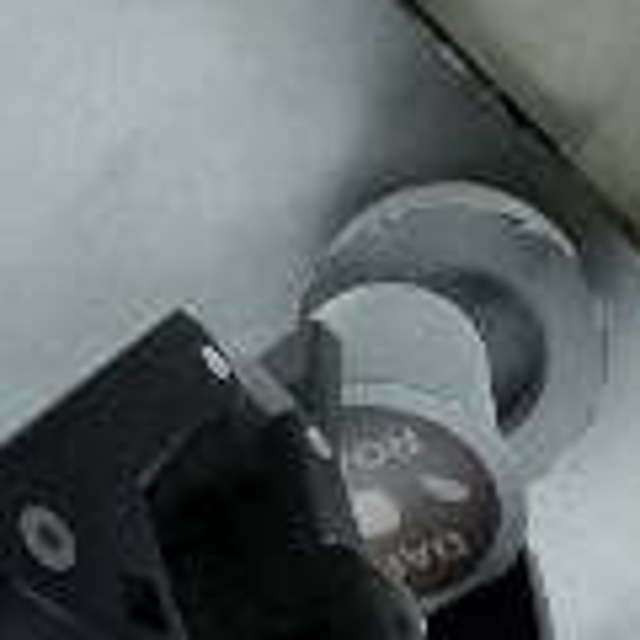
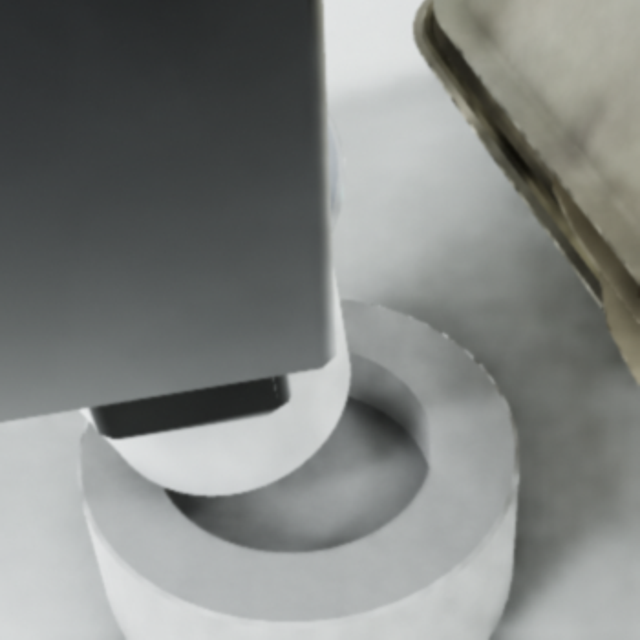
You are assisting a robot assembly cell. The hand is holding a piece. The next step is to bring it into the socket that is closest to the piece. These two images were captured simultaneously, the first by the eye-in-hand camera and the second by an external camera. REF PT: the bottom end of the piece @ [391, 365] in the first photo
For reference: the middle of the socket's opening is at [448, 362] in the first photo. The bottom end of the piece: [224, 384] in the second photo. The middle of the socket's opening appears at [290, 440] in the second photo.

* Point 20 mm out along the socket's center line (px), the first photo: [448, 396]
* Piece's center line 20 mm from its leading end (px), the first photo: [383, 425]
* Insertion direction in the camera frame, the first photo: [0.06, -0.36, 0.93]
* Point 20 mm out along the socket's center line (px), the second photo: [279, 342]
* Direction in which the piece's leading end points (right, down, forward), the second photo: [0.35, 0.56, 0.75]
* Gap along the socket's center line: 0.006 m
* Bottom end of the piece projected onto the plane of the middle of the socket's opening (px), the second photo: [228, 410]
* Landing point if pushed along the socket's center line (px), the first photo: [392, 356]
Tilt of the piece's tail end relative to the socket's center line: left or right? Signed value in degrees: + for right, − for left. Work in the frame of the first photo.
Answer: -1
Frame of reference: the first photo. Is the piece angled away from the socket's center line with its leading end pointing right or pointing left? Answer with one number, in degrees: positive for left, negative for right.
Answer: -1
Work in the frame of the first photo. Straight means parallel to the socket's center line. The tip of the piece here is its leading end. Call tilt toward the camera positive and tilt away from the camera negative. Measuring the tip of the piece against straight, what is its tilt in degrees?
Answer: +14°
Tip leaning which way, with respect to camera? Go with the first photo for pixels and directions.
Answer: Toward the camera.
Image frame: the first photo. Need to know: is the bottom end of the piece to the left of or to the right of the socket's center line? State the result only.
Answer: Left
